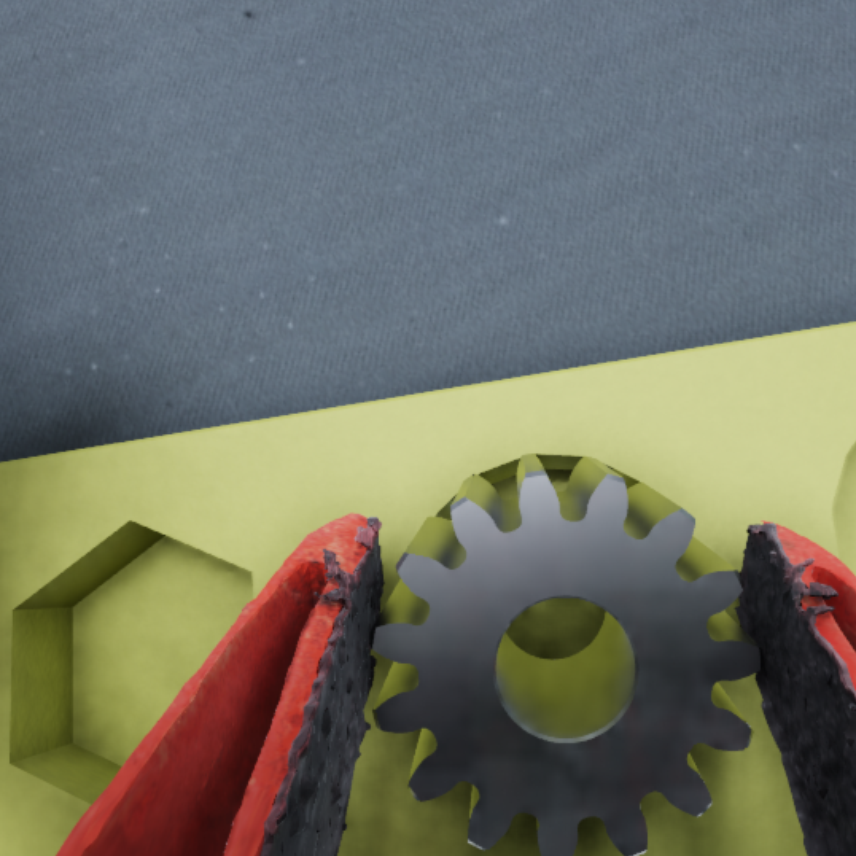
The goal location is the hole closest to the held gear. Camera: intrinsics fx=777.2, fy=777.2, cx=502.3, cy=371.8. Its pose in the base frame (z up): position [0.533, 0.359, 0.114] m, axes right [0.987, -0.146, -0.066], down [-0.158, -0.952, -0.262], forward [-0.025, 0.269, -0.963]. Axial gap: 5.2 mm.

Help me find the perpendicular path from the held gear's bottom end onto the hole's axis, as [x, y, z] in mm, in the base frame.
[0.4, 0.5, 0.0]

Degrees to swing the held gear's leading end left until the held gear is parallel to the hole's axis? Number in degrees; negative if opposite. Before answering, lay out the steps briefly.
Leading end at [552, 604]
20 mm back along its center line: [562, 651]
If it were straight, that would be at [551, 608]
The difference has a component of 10.2 px right
At about 8.76 px/mm, that's 10.2 / 8.76 = 1.2 mm
Its tail end leans asin(1.2 / 20) = 3° that way, so its leading end points left
Answer: -3

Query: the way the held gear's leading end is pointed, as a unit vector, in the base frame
[-0.02, 0.24, -0.97]

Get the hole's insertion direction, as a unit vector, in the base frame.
[0.00, 0.00, -1.00]

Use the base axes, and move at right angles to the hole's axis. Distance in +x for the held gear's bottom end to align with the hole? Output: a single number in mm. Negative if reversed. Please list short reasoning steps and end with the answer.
Move right ≈ 0.3 mm, along [0.99, -0.15, 0.00]
Move down in the image ≈ -0.6 mm, along [-0.15, -0.99, 0.00]
x: 0.3 × 0.99 + -0.6 × -0.15 = 0.4 mm
Answer: +0.4

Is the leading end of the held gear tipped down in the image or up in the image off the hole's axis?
up

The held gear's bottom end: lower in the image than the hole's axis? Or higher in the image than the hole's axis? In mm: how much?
lower, 0.6 mm
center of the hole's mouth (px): [554, 599]
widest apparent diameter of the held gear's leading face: 305 px
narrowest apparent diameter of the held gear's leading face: 300 px
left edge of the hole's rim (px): [408, 599]
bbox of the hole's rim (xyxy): [410, 454, 702, 758]
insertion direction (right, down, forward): [0.07, 0.26, 0.96]
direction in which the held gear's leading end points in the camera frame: [0.01, 0.03, 1.00]
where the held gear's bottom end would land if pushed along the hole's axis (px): [552, 603]
